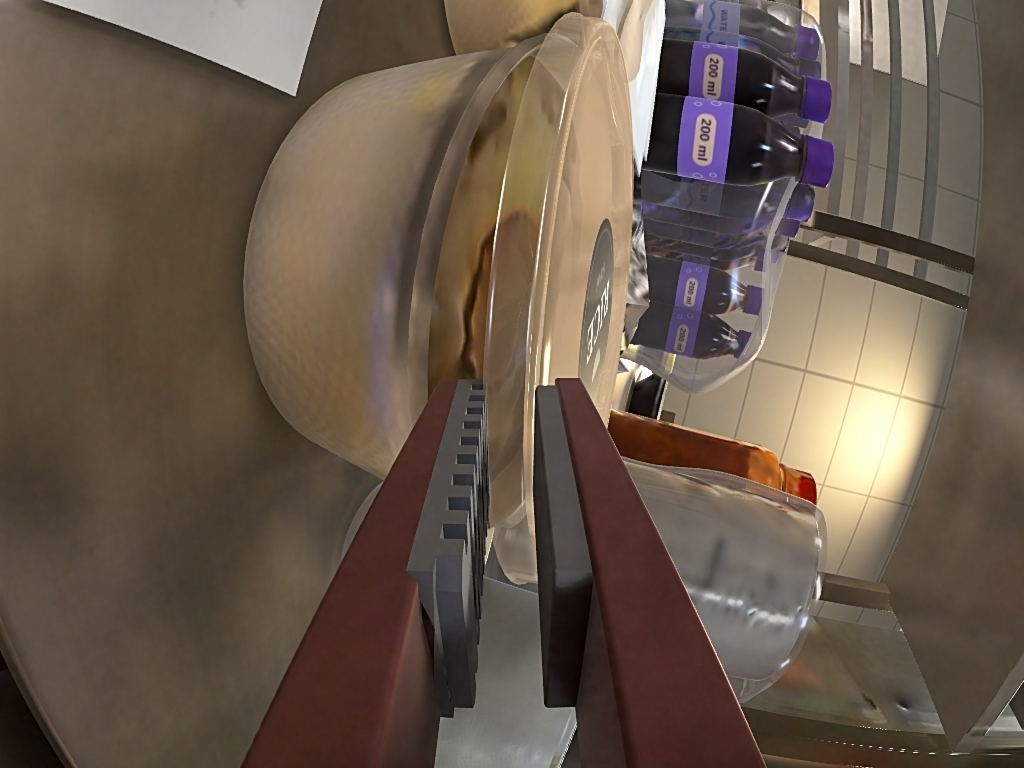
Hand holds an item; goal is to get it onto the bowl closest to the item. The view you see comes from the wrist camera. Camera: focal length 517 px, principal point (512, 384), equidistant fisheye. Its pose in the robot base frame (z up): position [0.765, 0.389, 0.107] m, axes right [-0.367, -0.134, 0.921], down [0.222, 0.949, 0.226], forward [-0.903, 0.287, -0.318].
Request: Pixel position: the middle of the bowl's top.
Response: (554, 290)

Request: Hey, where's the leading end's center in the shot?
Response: (581, 301)

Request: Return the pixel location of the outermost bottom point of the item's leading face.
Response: (550, 553)

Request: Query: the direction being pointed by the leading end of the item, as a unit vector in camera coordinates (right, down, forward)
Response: [-0.95, -0.14, 0.27]

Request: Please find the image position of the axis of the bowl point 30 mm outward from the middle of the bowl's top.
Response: (655, 310)

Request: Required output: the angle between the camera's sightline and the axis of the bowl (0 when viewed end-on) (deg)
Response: 74

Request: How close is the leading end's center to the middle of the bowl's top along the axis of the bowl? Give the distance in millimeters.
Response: 10 mm

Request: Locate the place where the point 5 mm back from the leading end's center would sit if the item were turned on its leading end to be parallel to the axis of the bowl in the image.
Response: (599, 305)

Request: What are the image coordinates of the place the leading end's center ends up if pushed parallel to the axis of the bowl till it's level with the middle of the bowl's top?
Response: (545, 295)

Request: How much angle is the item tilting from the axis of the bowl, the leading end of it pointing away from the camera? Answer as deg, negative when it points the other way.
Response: -4

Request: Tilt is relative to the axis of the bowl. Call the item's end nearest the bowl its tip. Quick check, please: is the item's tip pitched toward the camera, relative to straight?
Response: Yes

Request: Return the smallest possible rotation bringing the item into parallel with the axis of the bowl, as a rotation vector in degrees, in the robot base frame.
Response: [-4, 4, 0]

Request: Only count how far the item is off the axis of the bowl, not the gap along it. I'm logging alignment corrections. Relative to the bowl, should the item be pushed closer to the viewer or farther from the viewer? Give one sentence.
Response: It should be pushed farther from the viewer.

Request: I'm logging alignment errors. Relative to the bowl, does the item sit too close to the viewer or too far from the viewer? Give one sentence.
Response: It sits too close to the viewer.

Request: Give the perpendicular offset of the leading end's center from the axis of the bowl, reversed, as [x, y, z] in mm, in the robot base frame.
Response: [-8.6, -0.8, 0.0]

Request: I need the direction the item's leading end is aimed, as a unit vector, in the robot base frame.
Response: [0.07, 0.07, -0.99]

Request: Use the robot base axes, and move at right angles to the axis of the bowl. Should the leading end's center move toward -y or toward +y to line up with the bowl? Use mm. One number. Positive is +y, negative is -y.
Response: -1

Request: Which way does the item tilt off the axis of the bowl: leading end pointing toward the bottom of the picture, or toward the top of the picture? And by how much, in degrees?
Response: 5° down

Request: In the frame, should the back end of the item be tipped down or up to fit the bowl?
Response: down

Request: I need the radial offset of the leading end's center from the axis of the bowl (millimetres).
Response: 9

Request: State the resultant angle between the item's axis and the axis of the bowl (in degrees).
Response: 6
